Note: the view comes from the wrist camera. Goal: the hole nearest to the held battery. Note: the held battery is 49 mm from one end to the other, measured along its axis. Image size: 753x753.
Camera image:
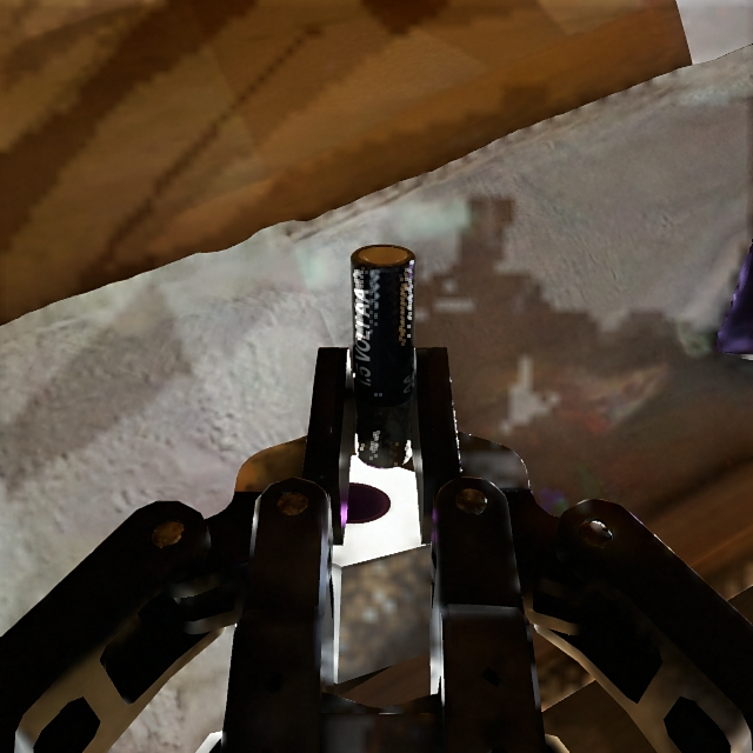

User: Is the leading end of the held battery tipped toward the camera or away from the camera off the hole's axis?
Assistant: away
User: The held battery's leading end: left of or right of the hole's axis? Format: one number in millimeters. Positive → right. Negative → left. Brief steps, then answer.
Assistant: Leading end at (383, 455), hole at (352, 502)
Gap along the axis ≈ 11.7 mm
Pushed straight in, it lands at (381, 500)
Its miss has a component of 28.7 px right
Scale that way ≈ 4.2 px/mm
Offset = 28.7 / 4.2 = 6.8 mm
Answer: 6.8
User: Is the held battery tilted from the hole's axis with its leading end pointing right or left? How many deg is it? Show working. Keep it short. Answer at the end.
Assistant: Leading end at (383, 455)
30 mm back along its center line: (388, 341)
If it were straight, that would be at (391, 332)
The difference has a component of 3.1 px left
At about 4.65 px/mm, that's 3.1 / 4.65 = 0.7 mm
Its tail end leans asin(0.7 / 30) = 1° that way, so its leading end points right
Answer: right, 1°
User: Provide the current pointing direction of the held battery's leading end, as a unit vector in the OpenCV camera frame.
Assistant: [-0.02, 0.87, 0.50]
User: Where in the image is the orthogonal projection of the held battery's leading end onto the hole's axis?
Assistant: (354, 457)
